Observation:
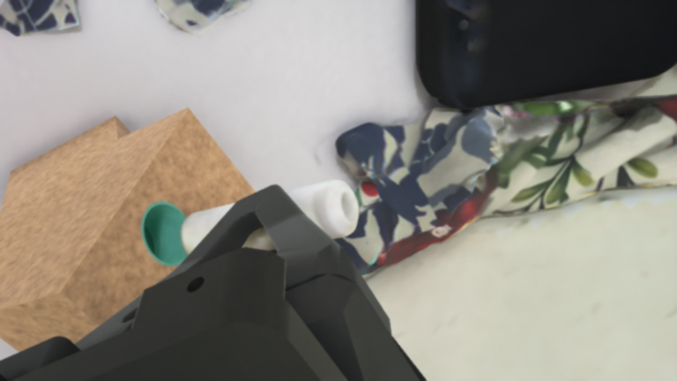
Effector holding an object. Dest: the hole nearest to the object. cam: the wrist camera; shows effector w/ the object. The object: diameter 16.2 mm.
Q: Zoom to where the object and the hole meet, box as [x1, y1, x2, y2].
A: [60, 71, 370, 381]
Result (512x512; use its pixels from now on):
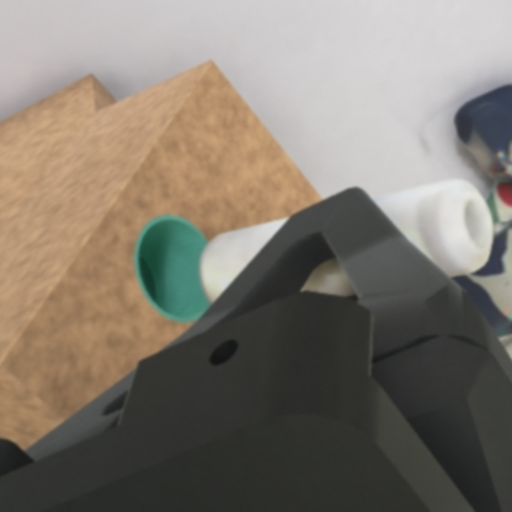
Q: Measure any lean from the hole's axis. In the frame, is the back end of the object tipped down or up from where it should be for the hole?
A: down
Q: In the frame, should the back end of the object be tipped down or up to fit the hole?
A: up
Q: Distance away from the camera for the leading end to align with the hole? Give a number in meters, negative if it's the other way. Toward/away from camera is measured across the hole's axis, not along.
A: -0.007
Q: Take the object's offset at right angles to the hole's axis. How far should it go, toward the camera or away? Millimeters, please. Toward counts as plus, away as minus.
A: +7 mm
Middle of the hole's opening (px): x=177, y=268
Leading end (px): x=221, y=276
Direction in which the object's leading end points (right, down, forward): [-0.85, 0.19, 0.48]
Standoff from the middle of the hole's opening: 0.003 m
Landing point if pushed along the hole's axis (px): x=209, y=279
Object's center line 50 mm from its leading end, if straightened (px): x=432, y=211
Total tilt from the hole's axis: 4°
